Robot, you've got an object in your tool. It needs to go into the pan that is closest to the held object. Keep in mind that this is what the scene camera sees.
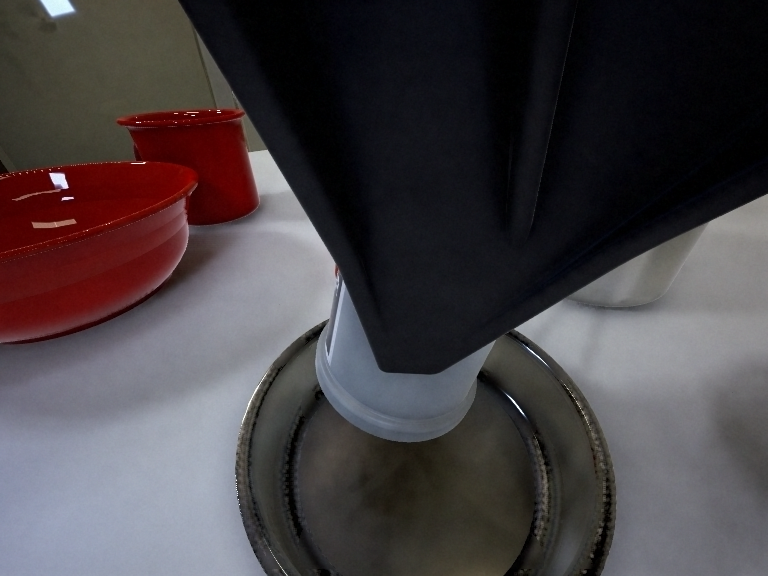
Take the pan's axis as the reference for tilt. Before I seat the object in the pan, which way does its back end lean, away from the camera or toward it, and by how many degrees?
Toward the camera, by 2 degrees.

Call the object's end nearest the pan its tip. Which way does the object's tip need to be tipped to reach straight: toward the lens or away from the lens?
Toward the lens, by 2°.

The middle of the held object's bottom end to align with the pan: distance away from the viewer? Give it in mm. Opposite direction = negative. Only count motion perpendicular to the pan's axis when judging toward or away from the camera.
-7.2

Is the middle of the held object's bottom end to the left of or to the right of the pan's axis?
Left

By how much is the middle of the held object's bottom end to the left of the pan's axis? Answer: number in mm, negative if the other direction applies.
6.7

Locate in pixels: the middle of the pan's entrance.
(416, 402)

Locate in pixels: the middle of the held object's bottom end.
(394, 367)

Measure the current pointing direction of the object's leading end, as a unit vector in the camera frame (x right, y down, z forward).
[-0.19, 0.78, 0.60]

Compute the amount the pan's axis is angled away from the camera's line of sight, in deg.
35

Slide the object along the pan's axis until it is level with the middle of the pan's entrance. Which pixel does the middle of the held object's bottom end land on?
(394, 380)
